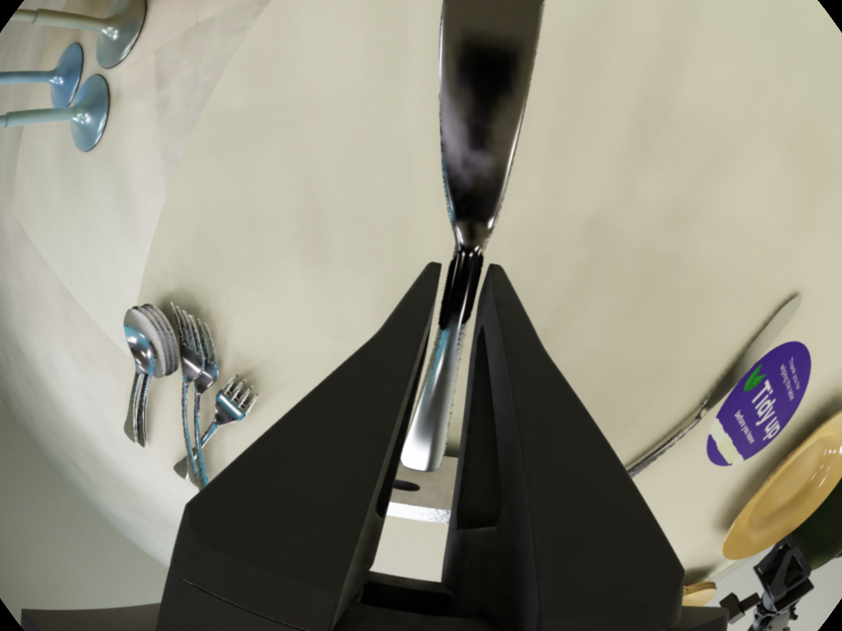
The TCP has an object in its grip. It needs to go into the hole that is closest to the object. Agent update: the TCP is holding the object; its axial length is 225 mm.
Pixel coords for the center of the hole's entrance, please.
(401, 485)
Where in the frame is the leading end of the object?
(418, 469)
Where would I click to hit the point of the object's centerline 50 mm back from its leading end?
(433, 407)
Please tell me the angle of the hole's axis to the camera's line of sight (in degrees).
23°
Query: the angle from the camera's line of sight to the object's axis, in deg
27°
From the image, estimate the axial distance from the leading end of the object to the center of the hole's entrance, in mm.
32.1 mm
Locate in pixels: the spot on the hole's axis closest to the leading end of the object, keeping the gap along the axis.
(406, 459)
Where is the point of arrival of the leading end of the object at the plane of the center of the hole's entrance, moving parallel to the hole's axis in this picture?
(412, 494)
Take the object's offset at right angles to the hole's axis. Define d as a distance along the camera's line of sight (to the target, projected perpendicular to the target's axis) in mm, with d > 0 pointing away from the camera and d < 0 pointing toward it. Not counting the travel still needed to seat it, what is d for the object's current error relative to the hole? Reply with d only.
-4.0
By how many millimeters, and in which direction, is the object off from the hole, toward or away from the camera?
4.0 mm toward the camera
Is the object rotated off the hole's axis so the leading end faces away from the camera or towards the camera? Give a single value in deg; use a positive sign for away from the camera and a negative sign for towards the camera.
-1
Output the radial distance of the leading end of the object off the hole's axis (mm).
7.6 mm
